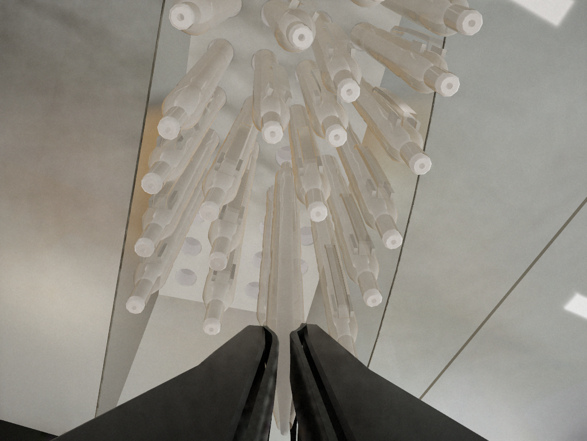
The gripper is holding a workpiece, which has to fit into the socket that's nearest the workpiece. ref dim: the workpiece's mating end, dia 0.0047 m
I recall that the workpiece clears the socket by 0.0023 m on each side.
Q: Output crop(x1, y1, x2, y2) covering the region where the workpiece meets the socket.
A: crop(240, 110, 340, 210)
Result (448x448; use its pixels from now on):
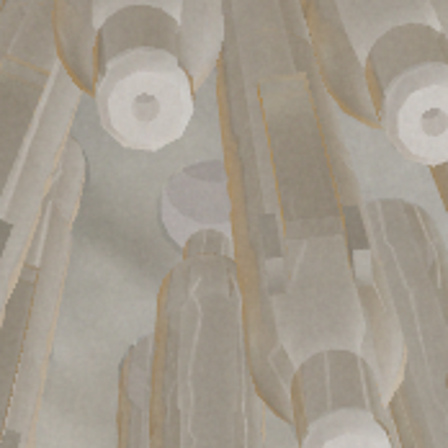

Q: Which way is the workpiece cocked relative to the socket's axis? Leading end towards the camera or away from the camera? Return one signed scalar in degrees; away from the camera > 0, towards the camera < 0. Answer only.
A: 2

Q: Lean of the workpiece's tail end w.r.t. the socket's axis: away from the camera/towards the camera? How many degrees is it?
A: Towards, 2°

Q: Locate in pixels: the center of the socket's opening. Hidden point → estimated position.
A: (211, 211)

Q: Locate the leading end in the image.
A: (208, 245)

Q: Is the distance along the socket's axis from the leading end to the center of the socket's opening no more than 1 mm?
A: Yes

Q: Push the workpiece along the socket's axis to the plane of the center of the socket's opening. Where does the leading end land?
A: (208, 244)

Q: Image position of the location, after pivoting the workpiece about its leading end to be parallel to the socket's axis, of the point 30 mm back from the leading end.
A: (205, 380)

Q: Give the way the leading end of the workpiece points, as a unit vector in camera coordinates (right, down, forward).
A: [-0.01, -0.45, 0.90]

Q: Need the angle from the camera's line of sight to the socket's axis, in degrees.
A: 21°

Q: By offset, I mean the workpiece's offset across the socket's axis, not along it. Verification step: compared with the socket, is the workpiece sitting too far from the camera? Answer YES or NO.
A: YES

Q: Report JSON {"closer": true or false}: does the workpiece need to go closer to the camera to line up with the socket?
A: {"closer": true}

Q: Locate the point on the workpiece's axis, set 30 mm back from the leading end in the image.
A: (207, 369)

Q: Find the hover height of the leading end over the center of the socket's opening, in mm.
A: 0.2 mm

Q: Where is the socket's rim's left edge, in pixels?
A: (160, 210)

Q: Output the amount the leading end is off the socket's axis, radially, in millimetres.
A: 3.4 mm
